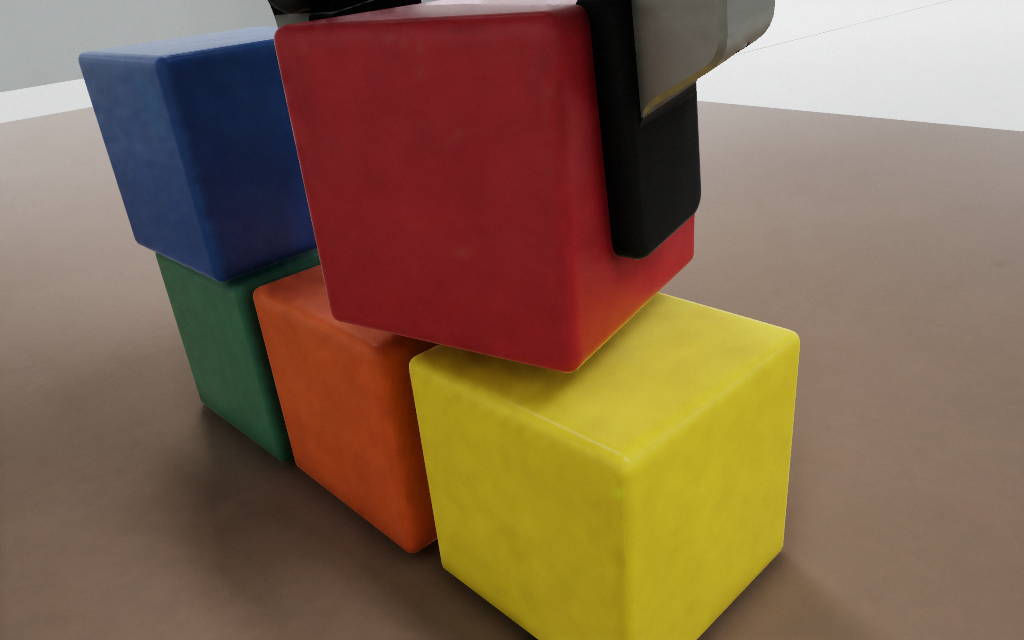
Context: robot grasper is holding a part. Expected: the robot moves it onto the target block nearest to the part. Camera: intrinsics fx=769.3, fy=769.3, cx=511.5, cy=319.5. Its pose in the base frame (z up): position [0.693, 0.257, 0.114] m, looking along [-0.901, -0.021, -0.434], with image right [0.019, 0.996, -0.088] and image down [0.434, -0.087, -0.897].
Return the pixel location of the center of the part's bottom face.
(519, 291)
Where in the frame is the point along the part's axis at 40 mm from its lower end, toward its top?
(498, 66)
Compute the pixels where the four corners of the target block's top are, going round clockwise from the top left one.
(403, 357), (587, 268), (804, 329), (623, 465)
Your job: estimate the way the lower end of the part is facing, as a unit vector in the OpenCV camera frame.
[0.09, 0.90, 0.43]
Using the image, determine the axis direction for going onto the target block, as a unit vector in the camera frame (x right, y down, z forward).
[0.09, 0.90, 0.43]
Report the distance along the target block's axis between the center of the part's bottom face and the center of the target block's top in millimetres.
6.2 mm
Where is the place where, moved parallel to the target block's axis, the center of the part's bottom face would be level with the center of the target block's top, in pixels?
(522, 321)
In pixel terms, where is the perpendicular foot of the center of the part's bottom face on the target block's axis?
(599, 311)
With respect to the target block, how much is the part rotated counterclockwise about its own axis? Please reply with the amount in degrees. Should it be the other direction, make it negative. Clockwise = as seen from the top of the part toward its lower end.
14
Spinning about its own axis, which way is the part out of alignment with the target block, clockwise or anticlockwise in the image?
It's out anticlockwise.
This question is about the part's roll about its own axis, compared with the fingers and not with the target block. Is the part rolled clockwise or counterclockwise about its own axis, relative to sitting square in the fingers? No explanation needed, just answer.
counterclockwise
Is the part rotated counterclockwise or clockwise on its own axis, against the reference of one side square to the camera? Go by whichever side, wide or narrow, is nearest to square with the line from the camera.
clockwise
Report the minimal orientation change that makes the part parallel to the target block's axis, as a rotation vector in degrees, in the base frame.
[0, 0, 0]
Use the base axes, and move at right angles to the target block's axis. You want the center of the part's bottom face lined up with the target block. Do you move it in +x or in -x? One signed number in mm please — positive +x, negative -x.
11.7
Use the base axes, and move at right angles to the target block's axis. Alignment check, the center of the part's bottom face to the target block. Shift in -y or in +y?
+y
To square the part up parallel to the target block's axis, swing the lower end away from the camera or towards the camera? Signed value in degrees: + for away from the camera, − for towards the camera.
0
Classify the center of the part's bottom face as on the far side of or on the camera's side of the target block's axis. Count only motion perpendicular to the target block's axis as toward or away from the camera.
far side
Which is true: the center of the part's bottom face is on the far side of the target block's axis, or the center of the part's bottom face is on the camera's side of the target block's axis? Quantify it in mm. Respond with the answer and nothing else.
far side, 11.0 mm
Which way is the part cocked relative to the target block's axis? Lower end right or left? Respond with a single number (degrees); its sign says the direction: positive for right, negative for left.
0
